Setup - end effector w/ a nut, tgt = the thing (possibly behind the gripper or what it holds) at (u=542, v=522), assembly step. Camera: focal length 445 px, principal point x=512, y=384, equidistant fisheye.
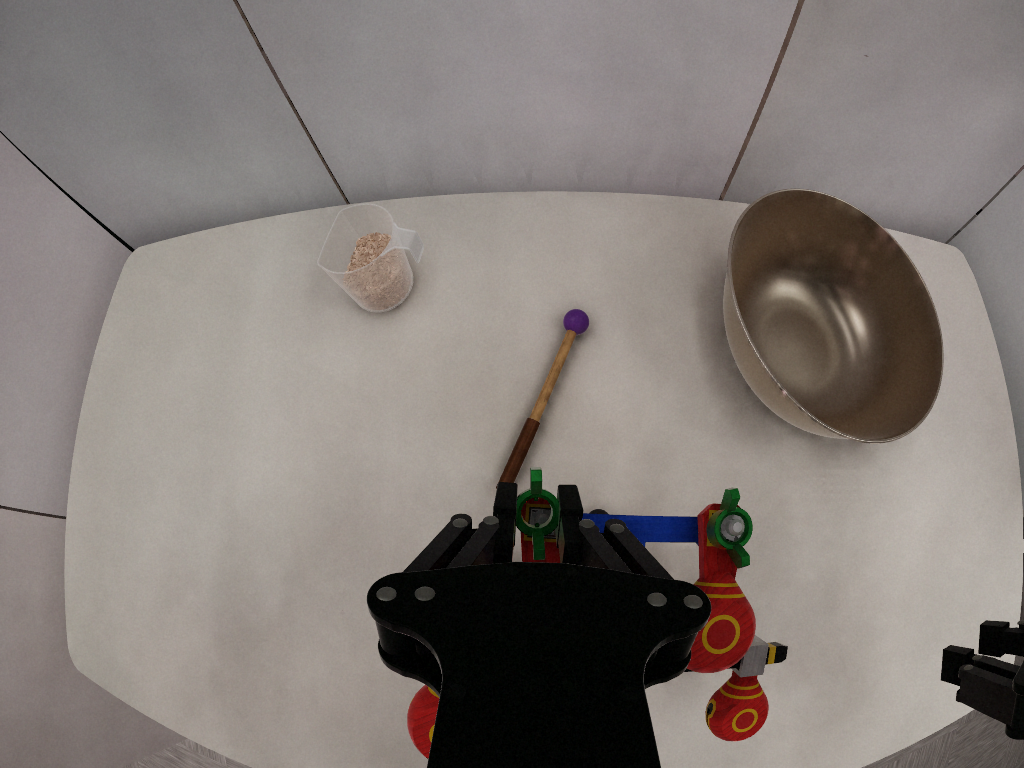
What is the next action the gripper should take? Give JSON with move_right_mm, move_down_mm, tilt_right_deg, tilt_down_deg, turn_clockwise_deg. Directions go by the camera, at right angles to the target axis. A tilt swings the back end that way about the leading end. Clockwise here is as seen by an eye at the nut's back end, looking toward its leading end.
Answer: {"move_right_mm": 2.6, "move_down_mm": 4.8, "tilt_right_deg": -3, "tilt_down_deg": -7, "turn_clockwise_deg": 0}
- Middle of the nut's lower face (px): x=535, y=510
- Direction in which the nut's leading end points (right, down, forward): [0.01, 0.18, 0.98]
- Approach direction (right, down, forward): [0.07, 0.30, 0.95]
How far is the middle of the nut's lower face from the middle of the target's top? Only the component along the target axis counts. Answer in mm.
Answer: Hard to tell from nearly end-on: about 0 to 15 mm. A side view would help.
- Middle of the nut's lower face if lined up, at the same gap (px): x=542, y=522
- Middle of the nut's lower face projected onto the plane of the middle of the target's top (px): x=536, y=510
